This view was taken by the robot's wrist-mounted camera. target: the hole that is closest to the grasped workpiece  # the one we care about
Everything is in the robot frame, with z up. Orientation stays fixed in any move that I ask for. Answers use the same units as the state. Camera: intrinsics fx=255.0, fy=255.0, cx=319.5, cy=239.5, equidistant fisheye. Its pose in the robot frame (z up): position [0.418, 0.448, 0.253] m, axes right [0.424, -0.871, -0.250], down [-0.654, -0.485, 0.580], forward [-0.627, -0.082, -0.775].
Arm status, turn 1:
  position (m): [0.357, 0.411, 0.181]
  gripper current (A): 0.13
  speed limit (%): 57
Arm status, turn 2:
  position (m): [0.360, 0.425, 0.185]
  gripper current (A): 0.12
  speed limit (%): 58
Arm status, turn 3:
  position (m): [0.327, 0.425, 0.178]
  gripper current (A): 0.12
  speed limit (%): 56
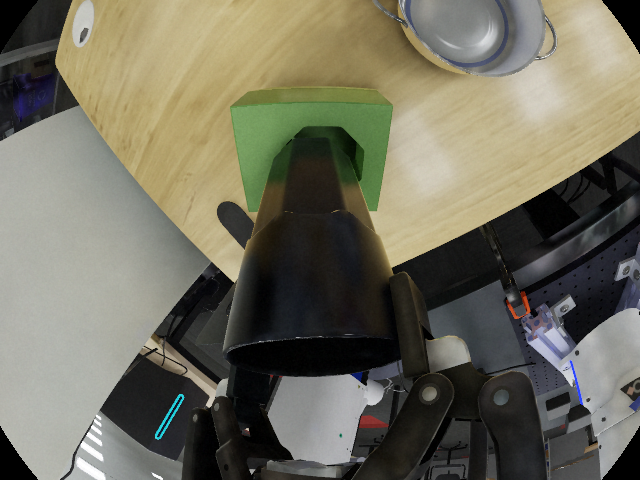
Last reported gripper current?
0.12 A
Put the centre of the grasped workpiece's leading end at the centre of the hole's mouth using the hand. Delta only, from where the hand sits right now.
[0.004, -0.005, -0.006]
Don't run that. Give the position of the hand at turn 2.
[0.360, 0.425, 0.185]
